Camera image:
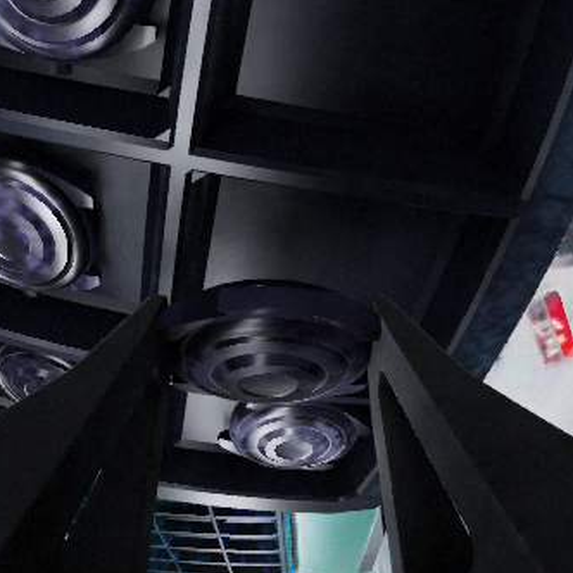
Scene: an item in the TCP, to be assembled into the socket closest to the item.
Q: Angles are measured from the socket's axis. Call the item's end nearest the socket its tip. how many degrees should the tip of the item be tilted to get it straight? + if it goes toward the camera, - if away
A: -15°
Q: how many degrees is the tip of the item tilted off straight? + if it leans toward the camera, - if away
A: +15°
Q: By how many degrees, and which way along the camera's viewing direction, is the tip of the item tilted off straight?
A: 15° toward the camera
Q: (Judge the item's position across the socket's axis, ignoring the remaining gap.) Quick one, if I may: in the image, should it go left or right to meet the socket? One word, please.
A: right
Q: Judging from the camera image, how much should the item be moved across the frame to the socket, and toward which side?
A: 13 mm toward the right
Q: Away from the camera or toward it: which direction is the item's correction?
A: Away from the camera.
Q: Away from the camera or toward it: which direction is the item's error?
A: Toward the camera.
